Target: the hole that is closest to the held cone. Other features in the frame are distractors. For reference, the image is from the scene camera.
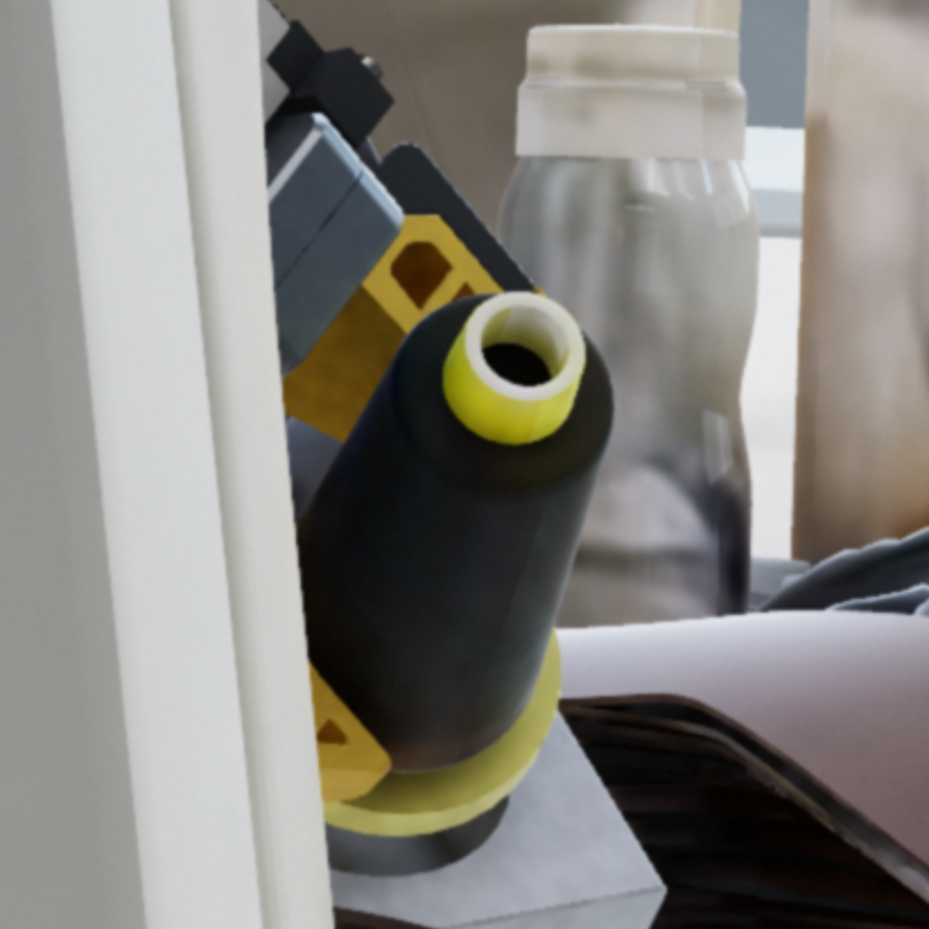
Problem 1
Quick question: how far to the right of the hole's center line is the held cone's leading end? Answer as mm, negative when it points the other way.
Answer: 1.6
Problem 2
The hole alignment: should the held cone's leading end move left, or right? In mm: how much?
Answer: Left, 1.6 mm
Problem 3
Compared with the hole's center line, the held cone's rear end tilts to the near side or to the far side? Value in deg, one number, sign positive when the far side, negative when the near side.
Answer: -19.8
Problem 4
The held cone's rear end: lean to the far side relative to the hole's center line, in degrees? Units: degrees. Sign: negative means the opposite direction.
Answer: -19.8
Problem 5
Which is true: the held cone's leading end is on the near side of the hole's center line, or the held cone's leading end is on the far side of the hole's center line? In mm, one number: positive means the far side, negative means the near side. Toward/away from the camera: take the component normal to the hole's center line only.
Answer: 2.2
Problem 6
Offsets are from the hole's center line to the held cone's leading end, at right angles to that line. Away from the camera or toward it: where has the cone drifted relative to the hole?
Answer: Away from it
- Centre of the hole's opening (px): (343,744)
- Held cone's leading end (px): (382,677)
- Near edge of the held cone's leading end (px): (320,820)
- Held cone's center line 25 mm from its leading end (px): (408,616)
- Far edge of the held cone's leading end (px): (443,535)
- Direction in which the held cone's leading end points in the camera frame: [-0.16, 0.41, 0.90]
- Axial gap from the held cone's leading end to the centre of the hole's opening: 16.2 mm
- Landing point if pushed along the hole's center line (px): (355,739)
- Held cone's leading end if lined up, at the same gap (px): (370,681)
